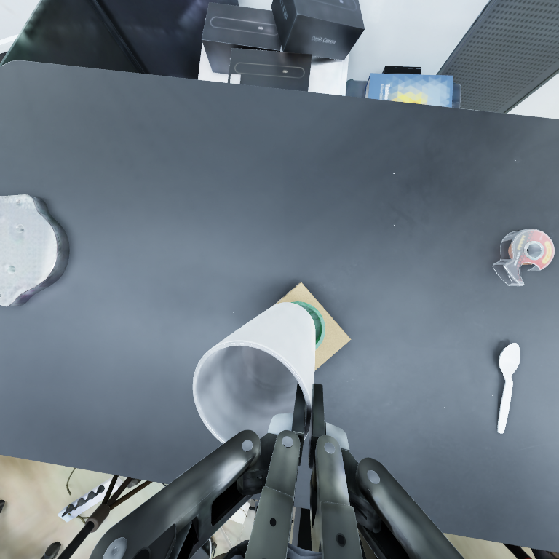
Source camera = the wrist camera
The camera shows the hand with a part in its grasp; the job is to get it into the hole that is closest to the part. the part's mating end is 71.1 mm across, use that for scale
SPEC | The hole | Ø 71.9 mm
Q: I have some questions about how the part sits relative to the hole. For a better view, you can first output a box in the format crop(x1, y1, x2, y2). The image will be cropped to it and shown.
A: crop(190, 260, 390, 460)
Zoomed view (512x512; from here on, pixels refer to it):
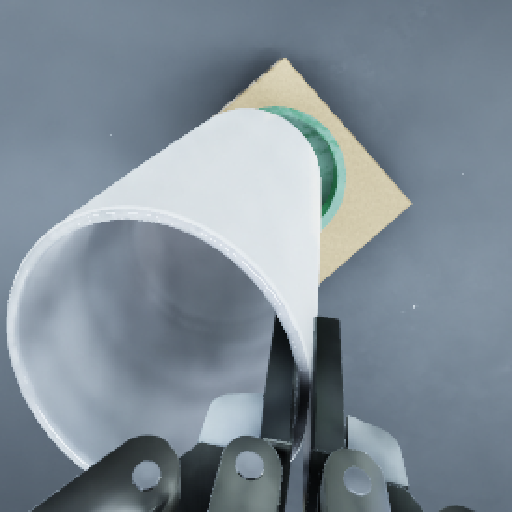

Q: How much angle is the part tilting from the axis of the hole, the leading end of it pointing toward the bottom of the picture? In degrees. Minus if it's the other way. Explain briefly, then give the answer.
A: Leading end at [250, 174]
50 mm back along its center line: [225, 221]
If it were straight, that would be at [253, 201]
The difference has a component of 22.4 px toward the bottom of the picture
At about 2.51 px/mm, that's 22.4 / 2.51 = 8.9 mm
Its rear end leans asin(8.9 / 50) = 10° that way, so its leading end points toward the top of the picture
=> -10

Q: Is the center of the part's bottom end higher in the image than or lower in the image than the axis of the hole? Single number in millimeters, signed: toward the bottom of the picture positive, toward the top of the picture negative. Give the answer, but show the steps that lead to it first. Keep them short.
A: Leading end at [250, 174], hole at [276, 176]
Gap along the axis ≈ 44.5 mm
Pushed straight in, it lands at [249, 158]
Its miss has a component of 17.0 px toward the top of the picture
Scale that way ≈ 1.71 px/mm
Offset = 17.0 / 1.71 = 9.9 mm
=> -9.9

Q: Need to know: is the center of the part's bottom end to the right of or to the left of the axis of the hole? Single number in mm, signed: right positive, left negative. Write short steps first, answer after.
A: Leading end at [250, 174], hole at [276, 176]
Gap along the axis ≈ 44.5 mm
Pushed straight in, it lands at [249, 158]
Its miss has a component of 26.6 px left
Scale that way ≈ 1.7 px/mm
Offset = 26.6 / 1.7 = 15.6 mm
=> -15.6
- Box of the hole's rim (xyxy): [215, 115, 337, 237]
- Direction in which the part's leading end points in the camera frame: [0.25, -0.14, 0.96]
